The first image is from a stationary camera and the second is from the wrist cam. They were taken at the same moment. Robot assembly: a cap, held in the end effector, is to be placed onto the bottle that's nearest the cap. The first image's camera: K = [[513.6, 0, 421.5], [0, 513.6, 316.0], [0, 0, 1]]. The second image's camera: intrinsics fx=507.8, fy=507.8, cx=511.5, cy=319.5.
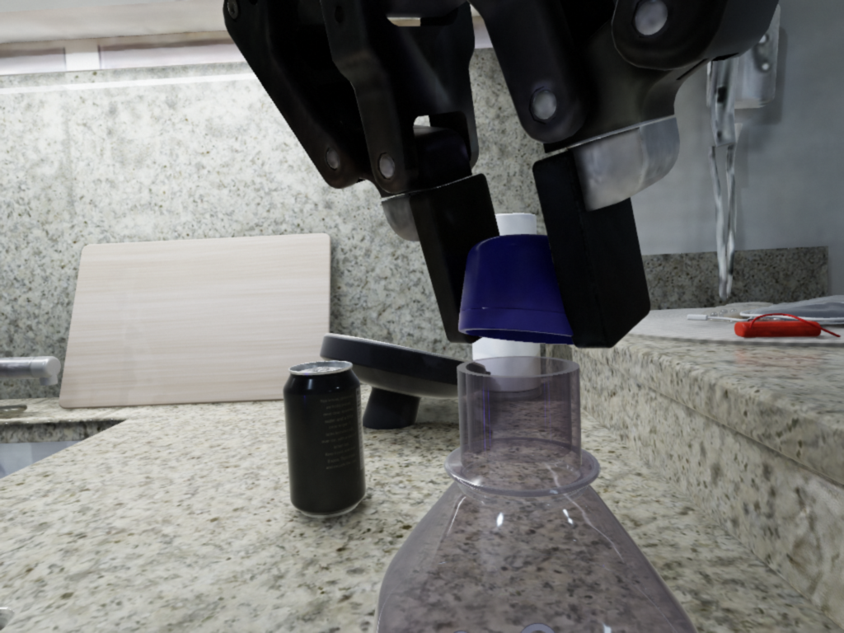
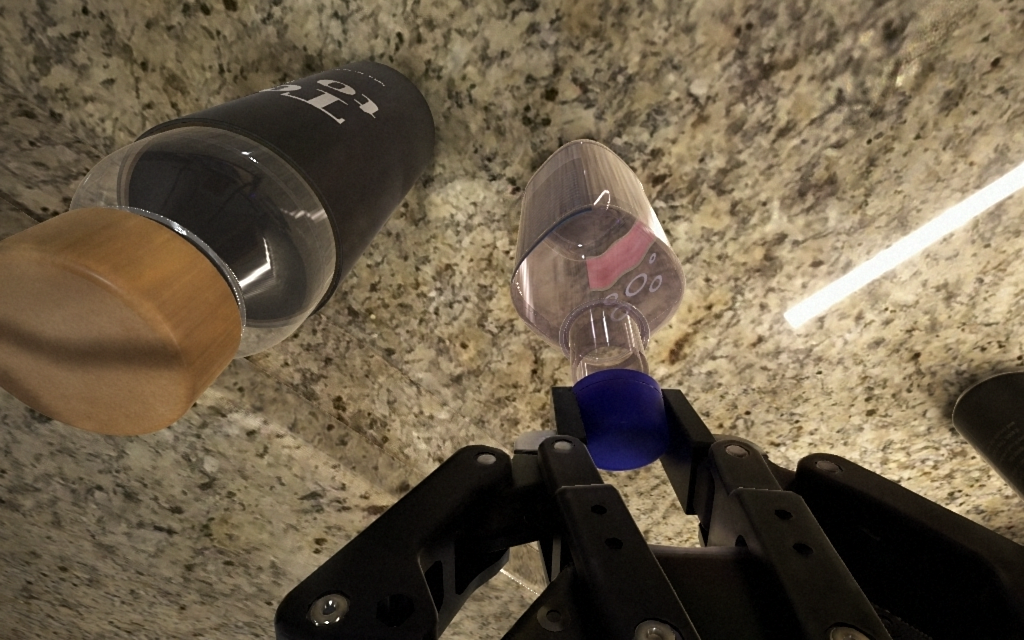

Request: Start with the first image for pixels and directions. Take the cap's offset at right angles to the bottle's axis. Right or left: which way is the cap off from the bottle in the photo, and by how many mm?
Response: Right, 2.1 mm
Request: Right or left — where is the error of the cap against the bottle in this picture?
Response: Right
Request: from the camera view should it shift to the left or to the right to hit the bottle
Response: to the left
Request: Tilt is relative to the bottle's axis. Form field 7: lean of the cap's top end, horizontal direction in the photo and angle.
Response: Right, 6.2°
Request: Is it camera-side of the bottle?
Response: No.
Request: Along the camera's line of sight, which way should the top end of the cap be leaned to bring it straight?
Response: Toward the camera
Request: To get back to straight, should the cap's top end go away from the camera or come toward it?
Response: Toward
